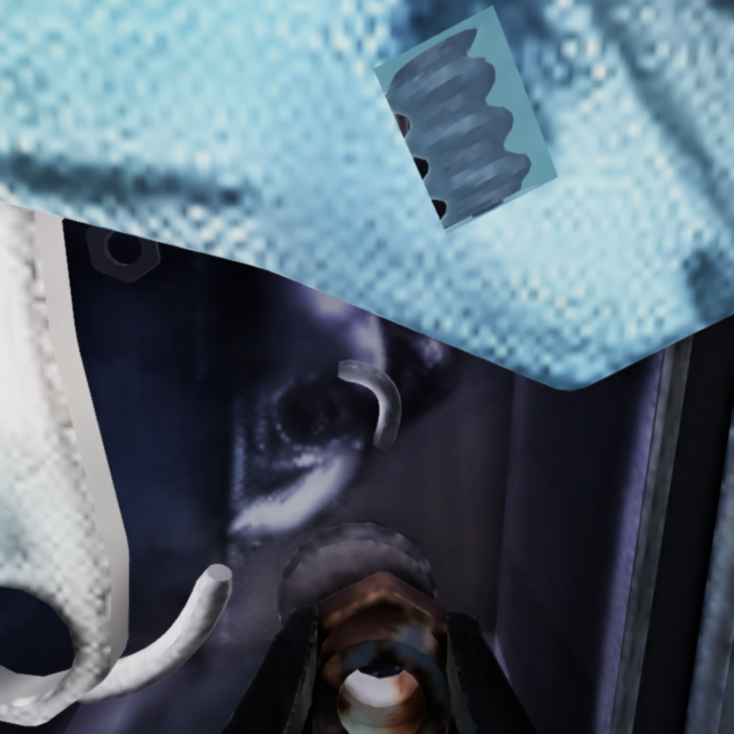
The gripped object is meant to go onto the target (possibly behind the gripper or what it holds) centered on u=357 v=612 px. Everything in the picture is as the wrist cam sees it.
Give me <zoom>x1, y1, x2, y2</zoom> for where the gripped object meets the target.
<zoom>230, 410, 540, 720</zoom>
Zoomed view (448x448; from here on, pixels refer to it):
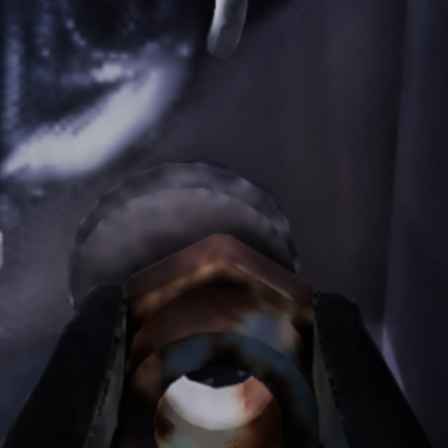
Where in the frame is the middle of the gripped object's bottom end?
(217, 332)
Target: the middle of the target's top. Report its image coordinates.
(183, 293)
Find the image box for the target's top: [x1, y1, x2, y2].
[70, 191, 294, 387]
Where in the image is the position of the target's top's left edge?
(69, 299)
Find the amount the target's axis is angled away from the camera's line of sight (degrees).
39
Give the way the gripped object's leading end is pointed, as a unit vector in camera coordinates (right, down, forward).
[0.03, -0.09, 1.00]
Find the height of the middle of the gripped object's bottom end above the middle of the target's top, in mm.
2.9
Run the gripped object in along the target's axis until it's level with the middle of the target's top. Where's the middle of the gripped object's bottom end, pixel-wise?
(216, 316)
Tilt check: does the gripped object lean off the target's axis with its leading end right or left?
Right
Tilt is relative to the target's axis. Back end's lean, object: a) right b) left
b
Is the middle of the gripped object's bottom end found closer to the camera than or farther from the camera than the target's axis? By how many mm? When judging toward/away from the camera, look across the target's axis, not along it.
3.8 mm farther
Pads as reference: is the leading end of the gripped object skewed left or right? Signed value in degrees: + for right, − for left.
0
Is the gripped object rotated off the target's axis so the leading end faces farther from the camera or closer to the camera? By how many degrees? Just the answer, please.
7 degrees farther
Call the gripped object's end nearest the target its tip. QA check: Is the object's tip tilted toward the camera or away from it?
The tip is tilted 7° away from the camera.
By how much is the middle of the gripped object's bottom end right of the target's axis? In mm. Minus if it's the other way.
4.2
